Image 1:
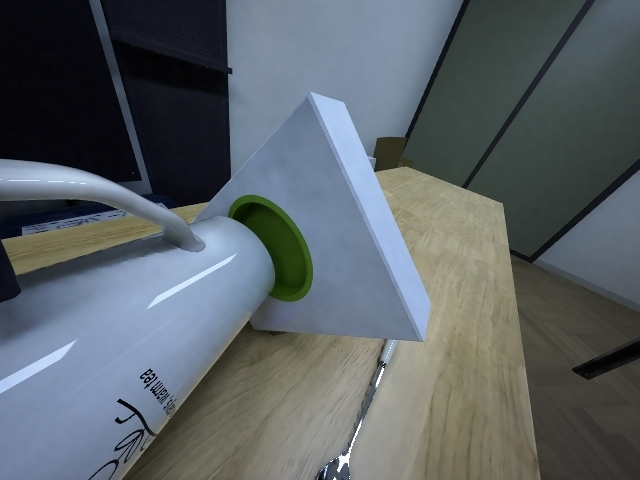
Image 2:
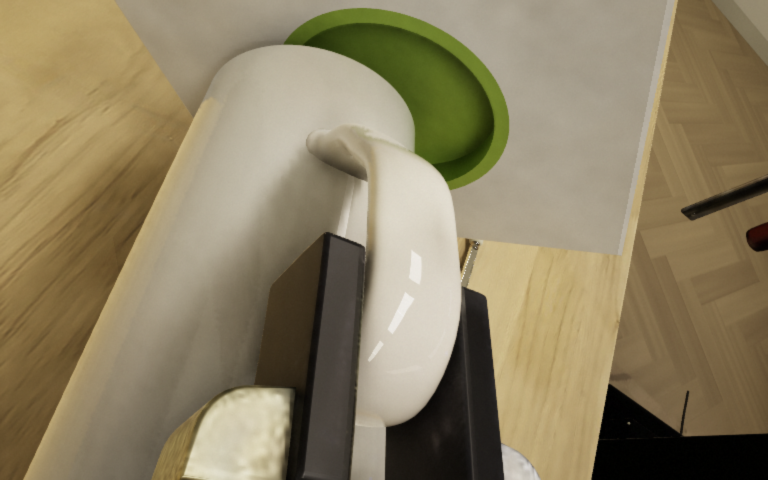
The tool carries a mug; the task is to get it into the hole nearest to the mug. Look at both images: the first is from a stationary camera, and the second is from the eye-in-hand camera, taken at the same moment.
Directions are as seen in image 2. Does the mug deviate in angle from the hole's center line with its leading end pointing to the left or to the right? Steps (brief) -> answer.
Leading end at [313, 122]
50 mm back along its center line: [282, 253]
If it were straight, that would be at [253, 244]
The difference has a component of 30.3 px to the right
At about 3.5 px/mm, that's 30.3 / 3.5 = 8.7 mm
Its tail end leans asin(8.7 / 50) = 10° that way, so its leading end points to the left
Final answer: left
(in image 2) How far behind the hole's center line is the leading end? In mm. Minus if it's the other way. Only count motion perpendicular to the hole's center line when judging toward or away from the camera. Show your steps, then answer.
Image 2: leading end at [313, 122], hole at [387, 116]
Image 1: leading end at [236, 259], hole at [265, 253]
Let g be the gap along the axis, d the offset away from image 2's camera, and s the offset to the right in image 2
s ≈ -21.6 mm
In image 2 it looks 11.3 mm out along the axis: 0.74 g + 0.67 d + 0.05 s = 11.3
In image 1 it looks -6.0 mm across the axis (down is positive): 0.79 d + 0.61 s = -6.0
Solving: g = 8.5 mm, d = 9.1 mm
Final answer: 9.1
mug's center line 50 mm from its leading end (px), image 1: [166, 308]
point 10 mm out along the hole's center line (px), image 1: [253, 259]
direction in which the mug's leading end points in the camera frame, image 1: [0.38, -0.42, 0.82]
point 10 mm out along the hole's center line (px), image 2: [379, 137]
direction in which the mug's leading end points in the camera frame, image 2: [0.12, -0.87, 0.48]
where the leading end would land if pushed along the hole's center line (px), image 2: [322, 105]
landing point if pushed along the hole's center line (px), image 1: [246, 254]
